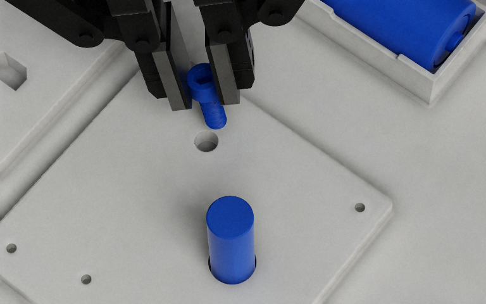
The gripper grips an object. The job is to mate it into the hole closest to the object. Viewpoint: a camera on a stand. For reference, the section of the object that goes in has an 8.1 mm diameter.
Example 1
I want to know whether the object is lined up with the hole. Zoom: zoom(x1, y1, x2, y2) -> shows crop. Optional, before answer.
zoom(140, 70, 270, 200)
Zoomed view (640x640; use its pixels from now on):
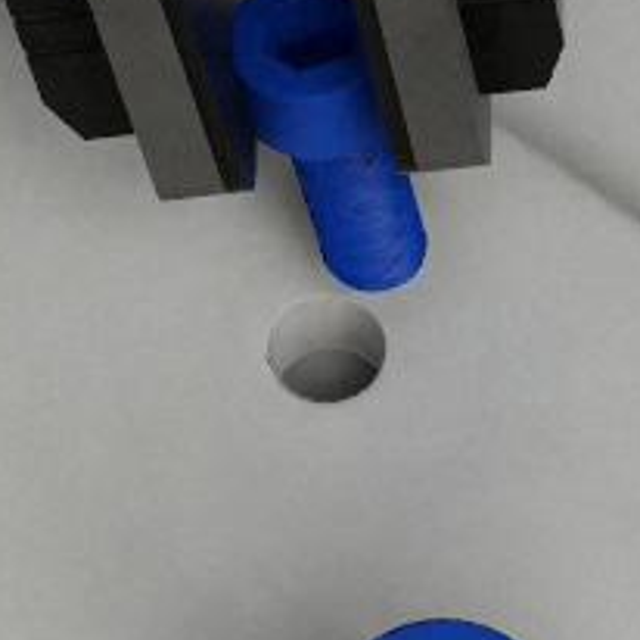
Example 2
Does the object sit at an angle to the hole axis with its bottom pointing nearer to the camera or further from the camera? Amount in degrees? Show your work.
If it were straight, the object would be seen about 27° from end-on
It's seen about 37° from end-on
Its back end leans 37 - 27 = 10° further from the camera, so its bottom points nearer to the camera
Answer: nearer, 10°
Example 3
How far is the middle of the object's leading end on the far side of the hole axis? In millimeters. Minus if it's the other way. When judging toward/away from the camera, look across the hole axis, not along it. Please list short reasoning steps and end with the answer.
Bottom at (375, 250), hole at (326, 347)
Gap along the axis ≈ 2.5 mm
Pushed straight in, it lands at (376, 265)
Its miss has a component of 78.5 px further from the camera
Scale that way ≈ 11.75 px/mm
Offset = 78.5 / 11.75 = 6.7 mm
Answer: 6.7
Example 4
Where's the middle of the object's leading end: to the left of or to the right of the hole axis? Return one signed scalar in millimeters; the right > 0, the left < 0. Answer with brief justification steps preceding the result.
Bottom at (375, 250), hole at (326, 347)
Gap along the axis ≈ 2.5 mm
Pushed straight in, it lands at (376, 265)
Its miss has a component of 56.5 px to the right
Scale that way ≈ 13.06 px/mm
Offset = 56.5 / 13.06 = 4.3 mm
Answer: 4.3
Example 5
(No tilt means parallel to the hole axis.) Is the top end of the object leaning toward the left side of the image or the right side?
Left side
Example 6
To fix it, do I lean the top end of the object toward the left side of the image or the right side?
Right side
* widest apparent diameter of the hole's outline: 116 px
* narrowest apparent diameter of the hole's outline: 105 px
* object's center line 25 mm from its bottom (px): (316, 54)
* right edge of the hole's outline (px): (384, 343)
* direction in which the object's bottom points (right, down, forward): [0.16, 0.56, 0.81]
